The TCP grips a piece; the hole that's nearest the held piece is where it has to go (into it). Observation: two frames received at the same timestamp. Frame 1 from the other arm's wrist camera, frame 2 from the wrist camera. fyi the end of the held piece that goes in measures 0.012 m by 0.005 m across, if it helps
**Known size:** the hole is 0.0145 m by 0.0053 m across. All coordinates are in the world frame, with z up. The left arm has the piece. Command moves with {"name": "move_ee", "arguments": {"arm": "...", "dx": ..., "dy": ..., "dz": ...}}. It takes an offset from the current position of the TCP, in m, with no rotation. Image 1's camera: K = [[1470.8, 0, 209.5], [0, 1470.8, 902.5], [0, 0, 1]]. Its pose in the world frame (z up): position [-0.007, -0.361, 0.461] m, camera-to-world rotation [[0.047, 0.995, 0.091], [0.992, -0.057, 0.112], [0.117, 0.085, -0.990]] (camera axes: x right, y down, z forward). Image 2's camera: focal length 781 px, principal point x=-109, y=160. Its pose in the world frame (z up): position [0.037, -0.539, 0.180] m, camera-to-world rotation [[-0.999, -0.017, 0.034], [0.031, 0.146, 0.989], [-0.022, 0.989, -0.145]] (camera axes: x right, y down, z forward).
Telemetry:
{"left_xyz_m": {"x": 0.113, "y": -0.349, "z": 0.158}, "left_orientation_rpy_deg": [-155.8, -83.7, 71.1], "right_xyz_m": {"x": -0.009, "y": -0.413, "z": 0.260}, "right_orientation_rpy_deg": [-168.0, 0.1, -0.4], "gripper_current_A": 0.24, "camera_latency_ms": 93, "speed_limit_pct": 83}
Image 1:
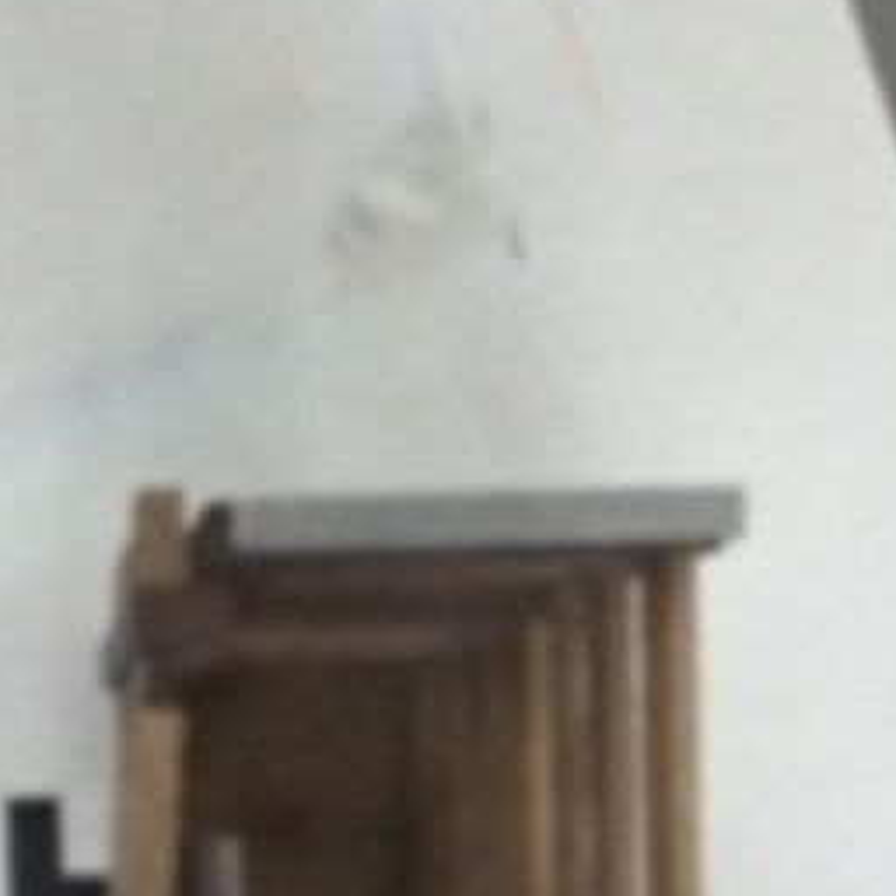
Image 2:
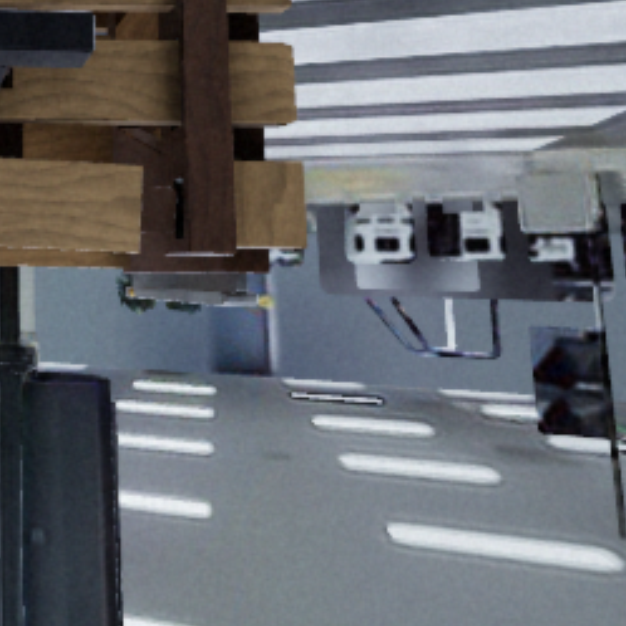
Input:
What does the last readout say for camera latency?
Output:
93 ms
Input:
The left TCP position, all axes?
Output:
{"x": 0.113, "y": -0.349, "z": 0.158}
